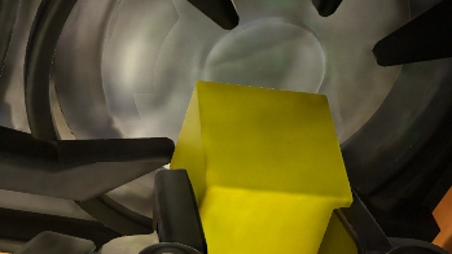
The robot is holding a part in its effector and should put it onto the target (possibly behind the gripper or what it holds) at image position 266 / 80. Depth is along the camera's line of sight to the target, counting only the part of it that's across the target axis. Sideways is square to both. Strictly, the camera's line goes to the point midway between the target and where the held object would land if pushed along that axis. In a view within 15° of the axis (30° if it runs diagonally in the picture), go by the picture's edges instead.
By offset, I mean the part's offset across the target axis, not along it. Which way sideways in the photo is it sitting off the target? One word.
left

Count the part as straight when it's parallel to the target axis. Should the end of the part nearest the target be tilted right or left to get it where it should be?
left

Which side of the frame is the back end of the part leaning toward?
Left

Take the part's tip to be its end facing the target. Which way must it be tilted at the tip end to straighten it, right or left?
left

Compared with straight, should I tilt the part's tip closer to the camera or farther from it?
Farther from the camera.

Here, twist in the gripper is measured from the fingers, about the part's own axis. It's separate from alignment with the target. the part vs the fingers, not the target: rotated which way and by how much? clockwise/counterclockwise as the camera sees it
clockwise, 7°
